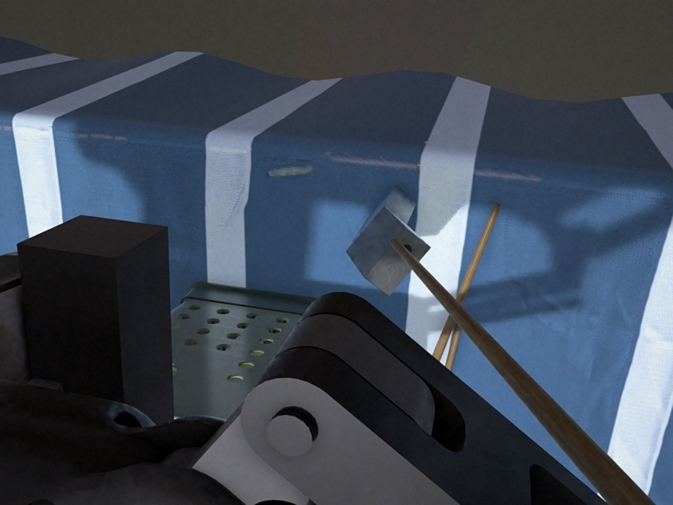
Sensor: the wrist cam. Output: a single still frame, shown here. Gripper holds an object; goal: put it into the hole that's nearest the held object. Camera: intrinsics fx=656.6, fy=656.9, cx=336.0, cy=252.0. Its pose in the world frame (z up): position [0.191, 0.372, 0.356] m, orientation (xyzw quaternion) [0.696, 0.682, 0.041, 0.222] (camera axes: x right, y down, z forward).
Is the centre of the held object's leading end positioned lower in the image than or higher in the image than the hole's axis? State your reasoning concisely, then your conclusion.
Leading end at (392, 240), hole at (405, 250)
Gap along the axis ≈ 1.5 mm
Pushed straight in, it lands at (391, 239)
Its miss has a component of 12.2 px up in the image
Scale that way ≈ 1.98 px/mm
Offset = 12.2 / 1.98 = 6.2 mm
Answer: Higher
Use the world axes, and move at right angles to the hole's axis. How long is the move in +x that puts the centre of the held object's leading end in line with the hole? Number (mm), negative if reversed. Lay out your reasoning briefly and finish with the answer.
Move right ≈ 7.4 mm, along [0.07, 0.89, -0.45]
Move down in the image ≈ 6.2 mm, along [1.00, -0.06, 0.03]
x: 7.4 × 0.07 + 6.2 × 1.0 = 6.7 mm
Answer: 6.7
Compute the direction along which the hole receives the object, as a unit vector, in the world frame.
[0.00, -0.45, -0.89]
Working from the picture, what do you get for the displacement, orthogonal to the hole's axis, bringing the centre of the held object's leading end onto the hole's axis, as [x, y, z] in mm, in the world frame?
[6.6, 6.2, -3.1]
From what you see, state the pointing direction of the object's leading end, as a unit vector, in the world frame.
[-0.01, -0.45, -0.89]
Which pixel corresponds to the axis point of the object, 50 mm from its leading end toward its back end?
(429, 280)
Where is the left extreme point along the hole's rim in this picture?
(400, 250)
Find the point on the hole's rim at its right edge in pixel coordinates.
(411, 249)
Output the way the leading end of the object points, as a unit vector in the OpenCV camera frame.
[-0.22, -0.34, 0.91]
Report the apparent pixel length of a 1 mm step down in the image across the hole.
2.0
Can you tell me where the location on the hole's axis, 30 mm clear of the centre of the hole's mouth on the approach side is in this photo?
(427, 273)
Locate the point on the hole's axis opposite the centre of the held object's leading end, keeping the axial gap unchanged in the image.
(406, 251)
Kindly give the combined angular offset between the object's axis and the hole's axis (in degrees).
0°
